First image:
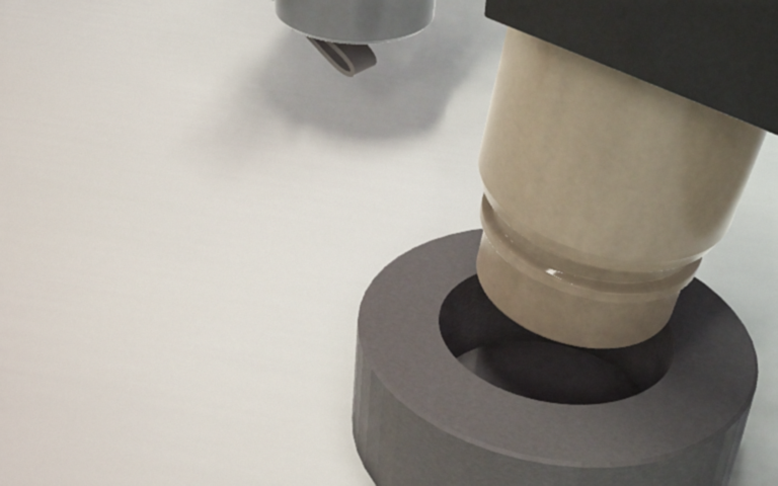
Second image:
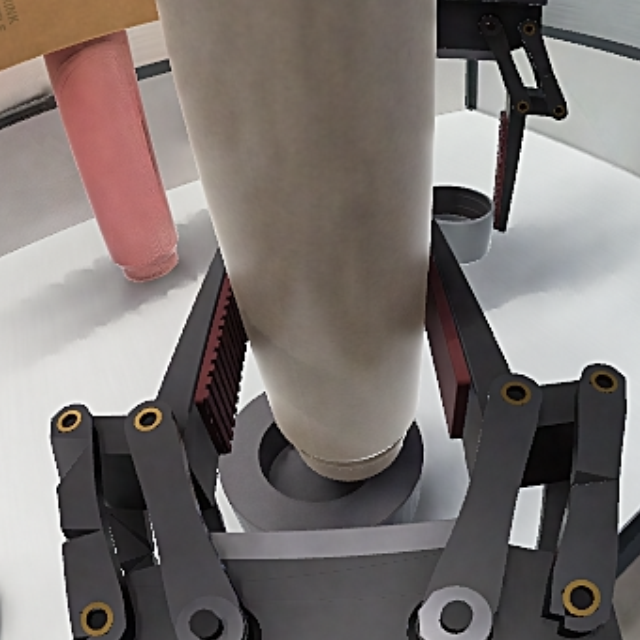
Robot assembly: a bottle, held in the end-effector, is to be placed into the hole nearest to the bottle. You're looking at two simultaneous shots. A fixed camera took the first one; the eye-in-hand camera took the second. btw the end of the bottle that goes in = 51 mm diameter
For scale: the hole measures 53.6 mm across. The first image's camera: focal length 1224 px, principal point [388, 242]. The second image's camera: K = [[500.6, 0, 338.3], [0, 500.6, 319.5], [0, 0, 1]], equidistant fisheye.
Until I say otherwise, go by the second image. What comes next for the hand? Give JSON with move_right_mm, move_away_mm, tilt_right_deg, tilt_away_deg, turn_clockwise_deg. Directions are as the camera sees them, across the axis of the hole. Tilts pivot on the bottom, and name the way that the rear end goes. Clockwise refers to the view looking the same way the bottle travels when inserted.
{"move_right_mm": -14.0, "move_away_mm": -3.7, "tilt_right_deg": 1, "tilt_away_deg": 7, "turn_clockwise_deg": 0}
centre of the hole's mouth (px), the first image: [556, 328]
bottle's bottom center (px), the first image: [574, 281]
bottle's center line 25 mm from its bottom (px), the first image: [600, 195]
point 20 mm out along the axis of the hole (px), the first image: [568, 254]
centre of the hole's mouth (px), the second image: [319, 448]
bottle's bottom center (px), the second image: [349, 432]
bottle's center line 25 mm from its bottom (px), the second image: [345, 400]
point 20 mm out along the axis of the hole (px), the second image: [314, 420]
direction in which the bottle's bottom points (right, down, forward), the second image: [0.08, 0.68, 0.73]
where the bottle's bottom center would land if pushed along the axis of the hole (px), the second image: [350, 437]
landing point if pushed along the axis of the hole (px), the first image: [571, 295]
